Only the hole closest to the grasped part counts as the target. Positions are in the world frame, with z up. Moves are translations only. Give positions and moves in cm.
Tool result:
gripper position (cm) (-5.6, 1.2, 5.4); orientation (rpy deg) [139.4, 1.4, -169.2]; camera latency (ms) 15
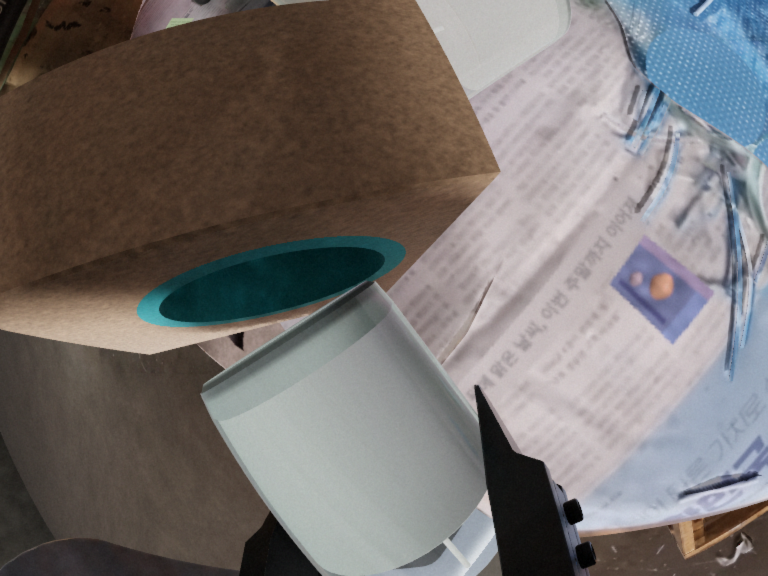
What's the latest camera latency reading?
15 ms
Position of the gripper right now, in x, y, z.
(-5.6, 1.2, 5.4)
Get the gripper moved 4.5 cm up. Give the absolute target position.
(-5.6, 1.2, 9.9)
